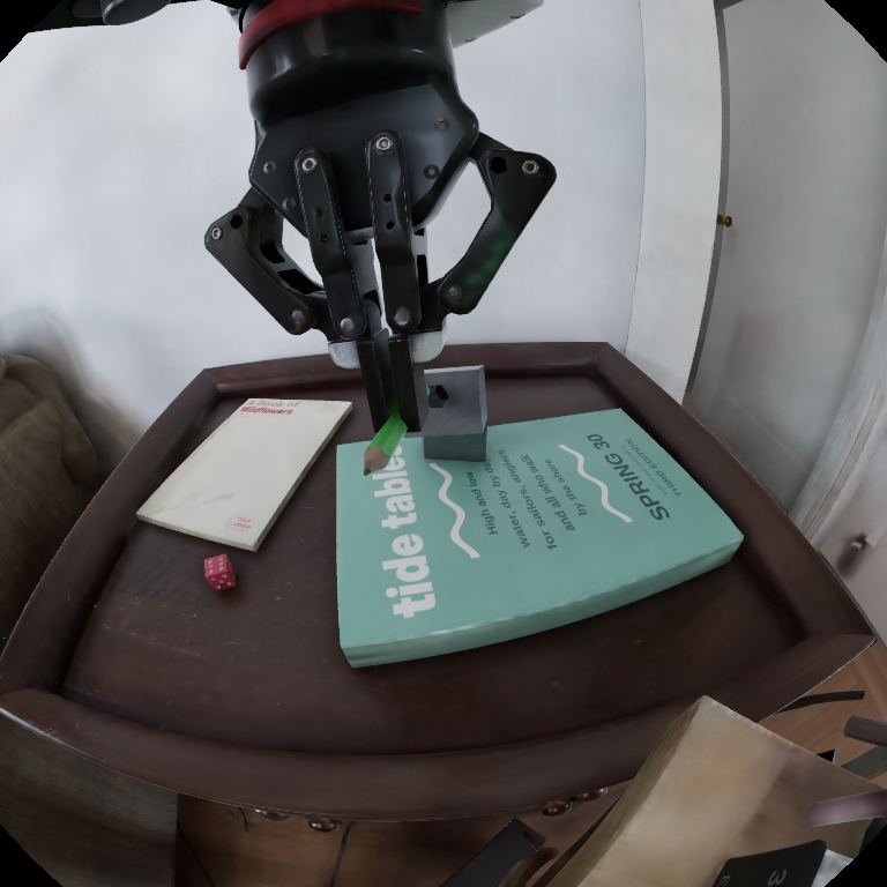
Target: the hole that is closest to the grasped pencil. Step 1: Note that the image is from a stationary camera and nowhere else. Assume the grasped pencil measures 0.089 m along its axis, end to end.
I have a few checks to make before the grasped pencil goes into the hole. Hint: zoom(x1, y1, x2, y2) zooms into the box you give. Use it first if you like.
zoom(380, 330, 500, 450)
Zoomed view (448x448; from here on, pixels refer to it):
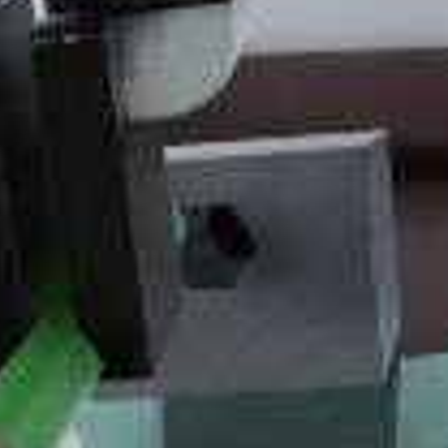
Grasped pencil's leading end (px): [153, 225]
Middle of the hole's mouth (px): [209, 247]
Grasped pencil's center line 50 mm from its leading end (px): [61, 361]
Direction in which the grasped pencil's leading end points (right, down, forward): [0.13, -0.39, 0.91]
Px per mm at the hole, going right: 7.3
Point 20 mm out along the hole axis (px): [180, 267]

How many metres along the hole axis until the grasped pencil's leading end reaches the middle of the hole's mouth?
Hard to tell from nearly end-on: about 0.0000 to 0.0110 m. A look from the side would help.
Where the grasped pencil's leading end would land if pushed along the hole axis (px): [162, 221]
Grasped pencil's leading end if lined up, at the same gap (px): [201, 252]

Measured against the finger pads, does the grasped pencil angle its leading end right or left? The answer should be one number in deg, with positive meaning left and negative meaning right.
0

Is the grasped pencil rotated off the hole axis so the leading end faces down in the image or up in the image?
Up

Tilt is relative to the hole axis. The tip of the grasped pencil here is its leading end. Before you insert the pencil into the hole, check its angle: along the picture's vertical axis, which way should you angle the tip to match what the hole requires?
Down

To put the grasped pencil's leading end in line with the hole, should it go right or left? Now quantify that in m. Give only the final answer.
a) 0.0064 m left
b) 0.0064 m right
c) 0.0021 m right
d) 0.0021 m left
b

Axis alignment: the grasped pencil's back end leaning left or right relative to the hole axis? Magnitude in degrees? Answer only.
Right, 1 degree

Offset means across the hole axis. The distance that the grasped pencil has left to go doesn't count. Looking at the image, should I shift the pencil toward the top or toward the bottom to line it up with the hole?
Shift it toward the bottom of the image.

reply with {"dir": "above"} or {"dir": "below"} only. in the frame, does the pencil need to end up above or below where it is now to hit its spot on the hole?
{"dir": "below"}
